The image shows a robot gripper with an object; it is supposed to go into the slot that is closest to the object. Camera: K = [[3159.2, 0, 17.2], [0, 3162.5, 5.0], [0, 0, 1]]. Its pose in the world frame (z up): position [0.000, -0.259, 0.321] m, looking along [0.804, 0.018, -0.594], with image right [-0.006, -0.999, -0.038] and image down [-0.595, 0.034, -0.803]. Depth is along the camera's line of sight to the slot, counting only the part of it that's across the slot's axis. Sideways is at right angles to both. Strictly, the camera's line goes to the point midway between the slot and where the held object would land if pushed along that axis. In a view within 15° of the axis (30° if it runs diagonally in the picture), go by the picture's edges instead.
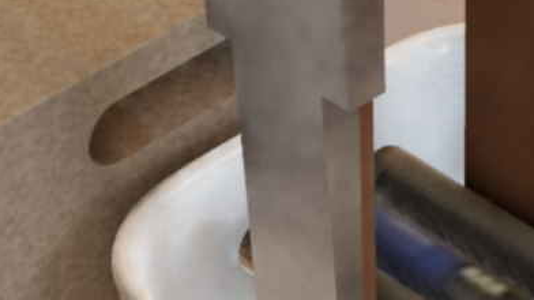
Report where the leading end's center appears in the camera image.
(321, 205)

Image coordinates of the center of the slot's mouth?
(176, 97)

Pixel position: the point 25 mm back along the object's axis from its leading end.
(450, 287)

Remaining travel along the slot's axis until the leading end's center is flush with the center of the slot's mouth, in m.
0.0231 m

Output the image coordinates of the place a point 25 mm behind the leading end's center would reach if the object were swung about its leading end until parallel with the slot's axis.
(455, 294)

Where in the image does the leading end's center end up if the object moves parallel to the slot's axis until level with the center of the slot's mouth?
(205, 129)

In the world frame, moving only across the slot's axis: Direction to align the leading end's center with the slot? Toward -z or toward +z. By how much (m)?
+z, 0.0088 m

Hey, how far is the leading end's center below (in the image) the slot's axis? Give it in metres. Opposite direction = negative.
0.0016

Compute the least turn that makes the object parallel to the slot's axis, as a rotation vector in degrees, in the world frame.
[3, -3, 2]

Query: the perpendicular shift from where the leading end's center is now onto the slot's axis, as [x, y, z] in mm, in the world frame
[-3.6, 4.2, 8.8]

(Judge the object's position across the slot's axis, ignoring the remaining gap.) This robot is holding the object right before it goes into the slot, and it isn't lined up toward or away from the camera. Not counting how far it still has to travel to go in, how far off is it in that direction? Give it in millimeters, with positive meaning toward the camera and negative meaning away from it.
-10.3 mm

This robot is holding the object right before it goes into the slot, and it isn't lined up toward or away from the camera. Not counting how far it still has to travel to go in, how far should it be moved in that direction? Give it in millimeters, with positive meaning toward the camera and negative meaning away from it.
+10.3 mm

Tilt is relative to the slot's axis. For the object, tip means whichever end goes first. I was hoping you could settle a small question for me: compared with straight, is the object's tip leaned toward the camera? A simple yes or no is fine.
No

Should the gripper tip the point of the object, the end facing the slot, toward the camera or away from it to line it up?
Toward the camera
